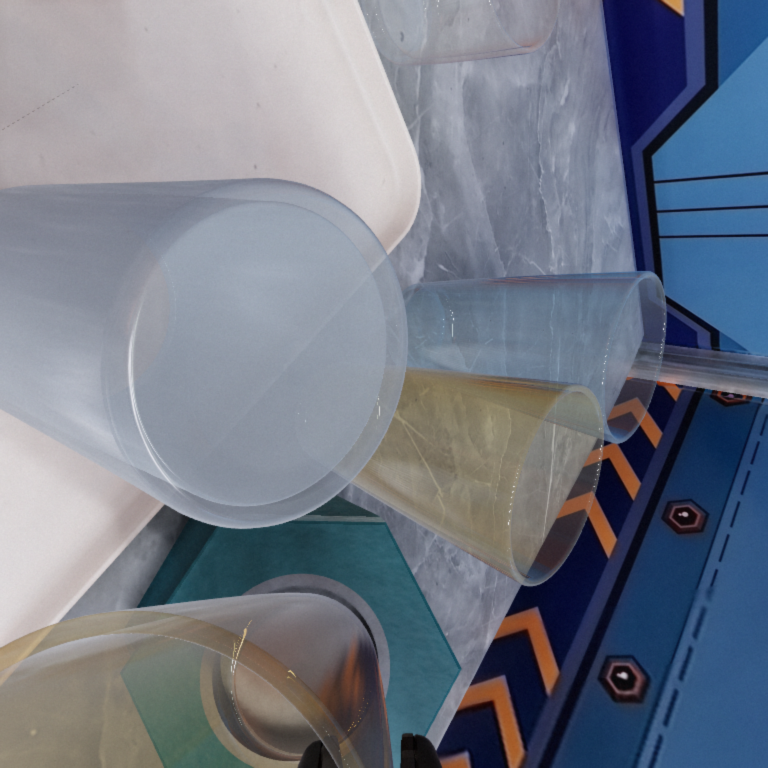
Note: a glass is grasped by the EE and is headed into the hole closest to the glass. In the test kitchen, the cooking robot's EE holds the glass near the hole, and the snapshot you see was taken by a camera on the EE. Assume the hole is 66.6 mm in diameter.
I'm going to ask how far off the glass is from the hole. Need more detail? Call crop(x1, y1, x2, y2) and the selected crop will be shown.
crop(110, 428, 450, 768)
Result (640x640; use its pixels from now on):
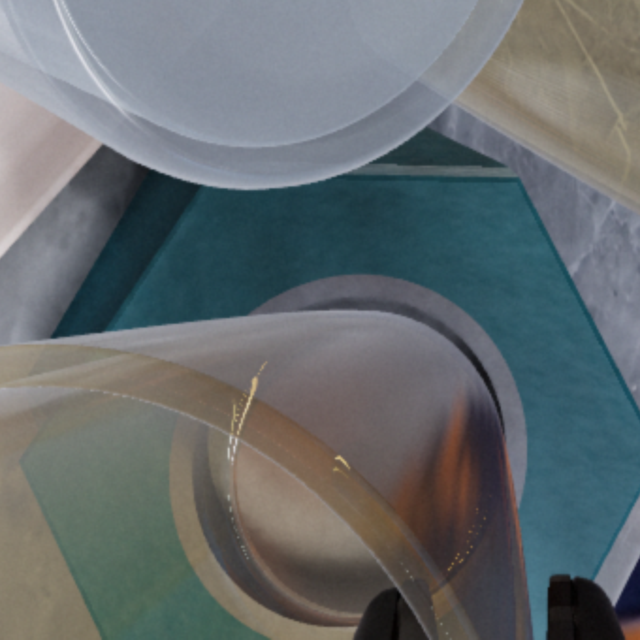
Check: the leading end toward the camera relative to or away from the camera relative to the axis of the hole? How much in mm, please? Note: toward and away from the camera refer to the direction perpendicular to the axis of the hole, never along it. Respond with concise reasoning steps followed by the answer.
Leading end at [363, 463], hole at [352, 458]
Gap along the axis ≈ 8.2 mm
Pushed straight in, it lands at [364, 447]
Its miss has a component of 10.9 px toward the camera
Scale that way ≈ 4.97 px/mm
Offset = 10.9 / 4.97 = 2.2 mm
Final answer: Toward, 2.2 mm
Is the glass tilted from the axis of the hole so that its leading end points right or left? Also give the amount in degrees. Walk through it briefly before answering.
Leading end at [363, 463]
50 mm back along its center line: [299, 548]
If it were straight, that would be at [353, 595]
The difference has a component of 58.8 px left
At about 6.41 px/mm, that's 58.8 / 6.41 = 9.2 mm
Its rear end leans asin(9.2 / 50) = 11° that way, so its leading end points right
Final answer: Right, 11°
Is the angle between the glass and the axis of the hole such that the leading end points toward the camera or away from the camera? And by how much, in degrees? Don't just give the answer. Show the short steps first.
Leading end at [363, 463]
50 mm back along its center line: [299, 548]
If it were straight, that would be at [353, 595]
The difference has a component of 42.0 px toward the camera
At about 6.91 px/mm, that's 42.0 / 6.91 = 6.1 mm
Its rear end leans asin(6.1 / 50) = 7° that way, so its leading end points away from the camera
Final answer: Away, 7°
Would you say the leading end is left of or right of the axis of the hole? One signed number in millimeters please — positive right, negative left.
2.5
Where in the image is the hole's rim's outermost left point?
[193, 453]
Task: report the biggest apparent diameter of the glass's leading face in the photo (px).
320 px
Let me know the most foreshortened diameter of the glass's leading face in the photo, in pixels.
282 px
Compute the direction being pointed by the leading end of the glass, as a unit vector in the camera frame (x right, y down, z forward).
[0.05, 0.27, 0.96]
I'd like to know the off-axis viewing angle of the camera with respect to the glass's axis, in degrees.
17°
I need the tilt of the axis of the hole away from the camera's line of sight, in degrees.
21°
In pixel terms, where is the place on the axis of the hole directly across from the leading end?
[350, 474]
